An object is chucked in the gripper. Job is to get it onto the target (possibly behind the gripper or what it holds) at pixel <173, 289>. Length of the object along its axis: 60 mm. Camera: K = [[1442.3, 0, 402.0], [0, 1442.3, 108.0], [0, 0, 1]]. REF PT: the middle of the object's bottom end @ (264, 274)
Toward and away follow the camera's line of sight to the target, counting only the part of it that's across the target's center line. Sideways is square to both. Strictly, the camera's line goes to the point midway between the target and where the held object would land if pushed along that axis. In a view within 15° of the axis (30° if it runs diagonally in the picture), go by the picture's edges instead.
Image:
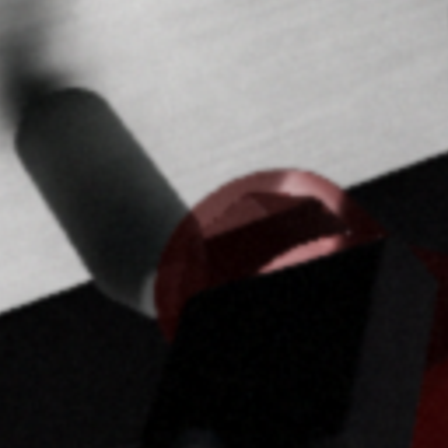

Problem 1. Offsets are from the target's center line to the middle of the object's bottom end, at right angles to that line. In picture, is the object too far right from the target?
Yes

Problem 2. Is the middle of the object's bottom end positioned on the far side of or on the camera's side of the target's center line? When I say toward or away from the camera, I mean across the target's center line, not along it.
far side

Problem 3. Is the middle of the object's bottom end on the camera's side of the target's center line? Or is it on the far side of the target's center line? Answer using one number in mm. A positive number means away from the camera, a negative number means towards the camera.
4.3

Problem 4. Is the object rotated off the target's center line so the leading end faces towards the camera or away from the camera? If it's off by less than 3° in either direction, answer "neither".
away

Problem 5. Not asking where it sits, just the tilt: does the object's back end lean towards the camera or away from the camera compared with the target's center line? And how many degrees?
9° towards

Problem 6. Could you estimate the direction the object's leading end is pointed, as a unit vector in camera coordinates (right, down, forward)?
[-0.44, -0.34, 0.83]

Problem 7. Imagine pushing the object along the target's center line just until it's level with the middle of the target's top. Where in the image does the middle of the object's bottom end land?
(255, 262)

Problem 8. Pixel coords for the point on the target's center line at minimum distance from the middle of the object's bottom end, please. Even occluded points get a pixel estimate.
(181, 301)

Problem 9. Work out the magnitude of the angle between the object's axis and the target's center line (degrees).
9
